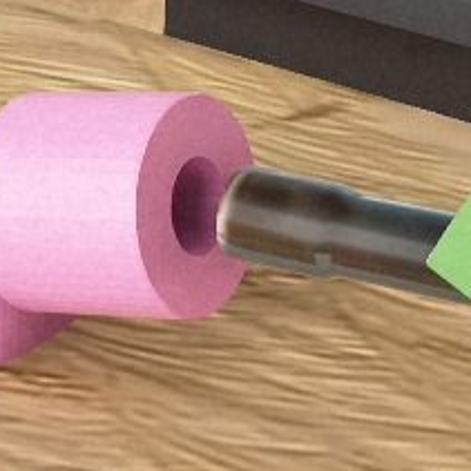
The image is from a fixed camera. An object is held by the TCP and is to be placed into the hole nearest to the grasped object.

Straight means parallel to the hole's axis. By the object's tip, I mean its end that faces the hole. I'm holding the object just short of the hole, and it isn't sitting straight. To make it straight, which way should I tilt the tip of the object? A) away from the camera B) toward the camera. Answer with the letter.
A

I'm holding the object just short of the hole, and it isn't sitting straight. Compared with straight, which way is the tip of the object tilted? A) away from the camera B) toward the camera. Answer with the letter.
B

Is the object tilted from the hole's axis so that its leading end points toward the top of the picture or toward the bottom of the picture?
up

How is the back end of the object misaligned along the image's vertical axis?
Tilted down

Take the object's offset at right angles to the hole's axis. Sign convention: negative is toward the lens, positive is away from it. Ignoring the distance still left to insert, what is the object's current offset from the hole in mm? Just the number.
-1.7

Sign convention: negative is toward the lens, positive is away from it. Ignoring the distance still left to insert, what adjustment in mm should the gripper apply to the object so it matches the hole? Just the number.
1.7

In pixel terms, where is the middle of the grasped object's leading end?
(238, 211)

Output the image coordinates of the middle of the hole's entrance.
(198, 206)

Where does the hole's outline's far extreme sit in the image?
(225, 207)

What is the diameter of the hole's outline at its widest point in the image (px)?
101 px

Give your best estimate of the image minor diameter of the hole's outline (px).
55 px

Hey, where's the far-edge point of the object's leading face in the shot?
(260, 211)

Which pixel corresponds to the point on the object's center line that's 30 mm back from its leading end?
(416, 249)

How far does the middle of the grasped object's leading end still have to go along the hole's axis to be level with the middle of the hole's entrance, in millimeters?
8.3 mm

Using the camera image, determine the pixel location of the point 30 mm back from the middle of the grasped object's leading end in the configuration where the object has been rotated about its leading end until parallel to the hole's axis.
(411, 216)

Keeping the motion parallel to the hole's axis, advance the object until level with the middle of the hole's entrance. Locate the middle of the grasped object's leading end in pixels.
(192, 209)

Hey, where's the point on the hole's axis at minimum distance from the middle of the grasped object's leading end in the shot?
(244, 207)
